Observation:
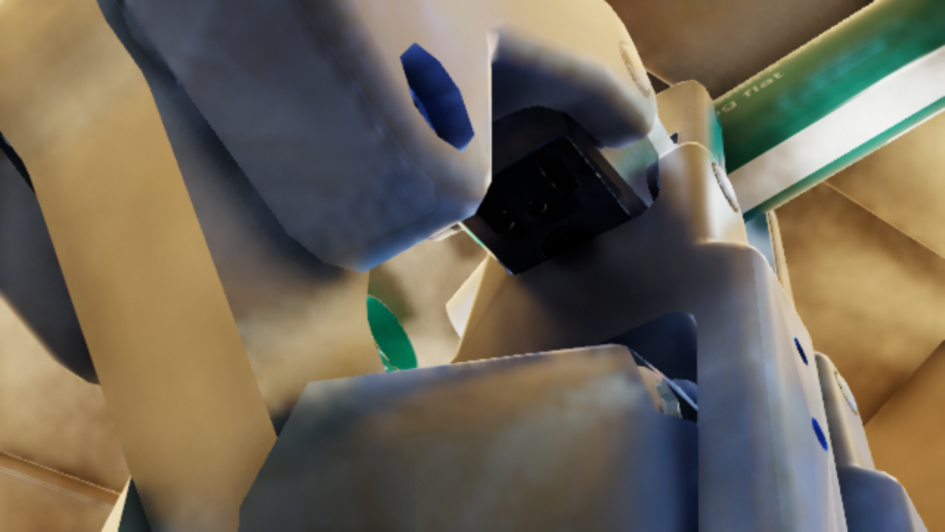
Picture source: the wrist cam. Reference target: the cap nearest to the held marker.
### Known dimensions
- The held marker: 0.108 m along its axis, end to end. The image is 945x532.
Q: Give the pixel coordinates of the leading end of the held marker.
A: (460, 325)
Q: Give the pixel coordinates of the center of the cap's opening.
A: (390, 335)
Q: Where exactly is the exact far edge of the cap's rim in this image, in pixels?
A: (402, 328)
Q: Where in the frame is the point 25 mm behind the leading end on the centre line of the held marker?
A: (598, 242)
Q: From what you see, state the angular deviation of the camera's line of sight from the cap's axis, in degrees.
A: 71
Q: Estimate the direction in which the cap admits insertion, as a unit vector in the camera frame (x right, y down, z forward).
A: [-0.82, 0.52, 0.22]
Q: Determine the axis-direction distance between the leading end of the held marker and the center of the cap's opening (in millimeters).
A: 11.4
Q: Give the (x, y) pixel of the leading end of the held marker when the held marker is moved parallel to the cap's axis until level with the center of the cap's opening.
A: (401, 361)
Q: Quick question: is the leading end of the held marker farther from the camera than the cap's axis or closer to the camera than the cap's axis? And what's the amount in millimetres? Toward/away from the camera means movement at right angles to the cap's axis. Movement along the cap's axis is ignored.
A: 2.0 mm closer
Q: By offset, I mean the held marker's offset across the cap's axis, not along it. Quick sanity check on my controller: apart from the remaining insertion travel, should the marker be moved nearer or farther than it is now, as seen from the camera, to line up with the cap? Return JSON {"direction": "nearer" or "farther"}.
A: {"direction": "farther"}
